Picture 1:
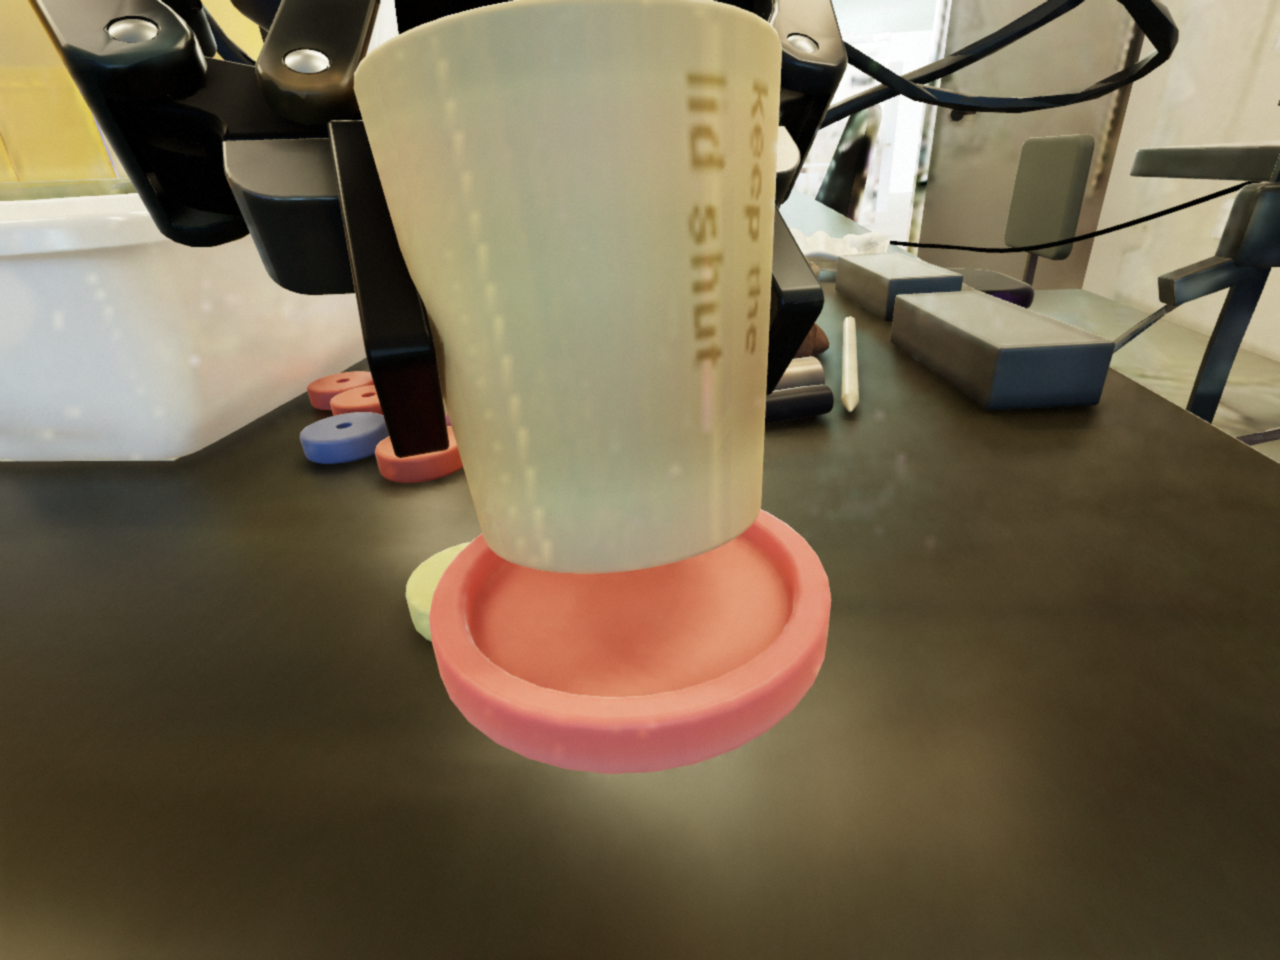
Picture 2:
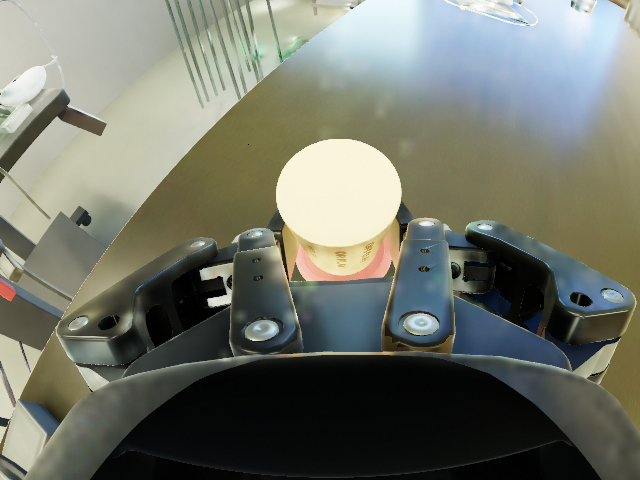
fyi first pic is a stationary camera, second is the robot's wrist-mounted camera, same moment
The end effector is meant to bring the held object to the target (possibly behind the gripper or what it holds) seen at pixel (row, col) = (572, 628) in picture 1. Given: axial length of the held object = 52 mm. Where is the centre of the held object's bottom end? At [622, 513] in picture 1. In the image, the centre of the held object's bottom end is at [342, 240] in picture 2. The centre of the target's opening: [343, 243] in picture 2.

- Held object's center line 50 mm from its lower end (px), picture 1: [574, 101]
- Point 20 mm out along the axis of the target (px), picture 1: [619, 439]
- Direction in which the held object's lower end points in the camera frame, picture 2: [0.09, 0.37, 0.93]
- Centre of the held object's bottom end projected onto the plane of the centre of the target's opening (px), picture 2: [342, 247]
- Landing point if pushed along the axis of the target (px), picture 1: [626, 562]

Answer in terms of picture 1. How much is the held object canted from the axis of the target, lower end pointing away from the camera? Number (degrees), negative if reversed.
-8

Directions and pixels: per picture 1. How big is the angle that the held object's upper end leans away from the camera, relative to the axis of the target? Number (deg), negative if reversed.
8

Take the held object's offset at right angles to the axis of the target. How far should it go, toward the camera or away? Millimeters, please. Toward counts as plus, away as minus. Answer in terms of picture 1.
+3 mm

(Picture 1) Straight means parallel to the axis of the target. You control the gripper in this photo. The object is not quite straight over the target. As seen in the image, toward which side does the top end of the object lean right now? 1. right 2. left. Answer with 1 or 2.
2

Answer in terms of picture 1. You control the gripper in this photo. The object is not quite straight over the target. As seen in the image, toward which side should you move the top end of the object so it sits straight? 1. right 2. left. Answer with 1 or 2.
1
